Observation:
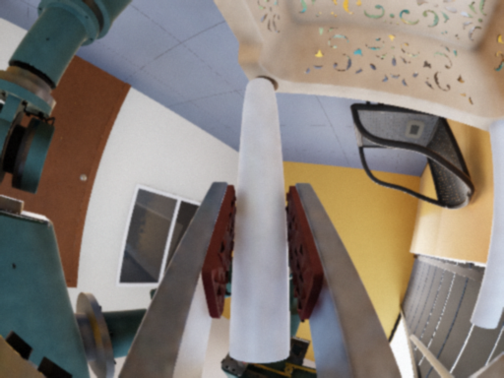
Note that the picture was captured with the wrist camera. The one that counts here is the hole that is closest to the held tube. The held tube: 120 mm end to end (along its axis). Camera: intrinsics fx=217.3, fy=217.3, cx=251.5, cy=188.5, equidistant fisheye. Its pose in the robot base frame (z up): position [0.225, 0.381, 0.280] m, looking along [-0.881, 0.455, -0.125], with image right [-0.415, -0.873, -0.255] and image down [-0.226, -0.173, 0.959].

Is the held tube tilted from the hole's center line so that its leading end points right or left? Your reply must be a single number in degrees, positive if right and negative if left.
-10

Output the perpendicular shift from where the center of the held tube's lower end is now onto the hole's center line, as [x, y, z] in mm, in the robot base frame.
[-9.9, 3.6, 0.0]

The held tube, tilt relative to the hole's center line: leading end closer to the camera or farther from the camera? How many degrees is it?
Farther, 24 degrees

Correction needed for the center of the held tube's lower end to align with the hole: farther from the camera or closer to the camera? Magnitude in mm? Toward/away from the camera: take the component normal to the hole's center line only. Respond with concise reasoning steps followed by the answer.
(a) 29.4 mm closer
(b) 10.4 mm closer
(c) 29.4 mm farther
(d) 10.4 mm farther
Leading end at [259, 88], hole at [265, 83]
Gap along the axis ≈ 11.5 mm
Pushed straight in, it lands at [264, 73]
Its miss has a component of 9.9 px closer to the camera
Scale that way ≈ 0.95 px/mm
Offset = 9.9 / 0.95 = 10.4 mm
Answer: d

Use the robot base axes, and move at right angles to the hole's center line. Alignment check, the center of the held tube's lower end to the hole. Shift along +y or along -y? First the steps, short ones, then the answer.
Move right ≈ 2.2 mm, along [-0.53, -0.85, 0.00]
Move farther from the camera ≈ 10.3 mm, along [-0.85, 0.53, 0.00]
y: 2.2 × -0.85 + 10.3 × 0.53 = 3.6 mm
Answer: +y

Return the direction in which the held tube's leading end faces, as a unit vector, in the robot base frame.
[-0.24, 0.36, -0.90]

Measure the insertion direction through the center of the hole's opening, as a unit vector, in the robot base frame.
[0.00, 0.00, -1.00]

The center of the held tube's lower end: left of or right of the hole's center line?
Left

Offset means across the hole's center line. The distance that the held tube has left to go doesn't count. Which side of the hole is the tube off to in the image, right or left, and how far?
Left, 2.2 mm

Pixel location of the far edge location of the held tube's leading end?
[257, 99]

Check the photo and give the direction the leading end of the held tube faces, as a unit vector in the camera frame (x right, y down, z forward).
[0.02, -0.87, 0.49]

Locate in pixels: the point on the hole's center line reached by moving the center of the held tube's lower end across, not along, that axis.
[261, 98]
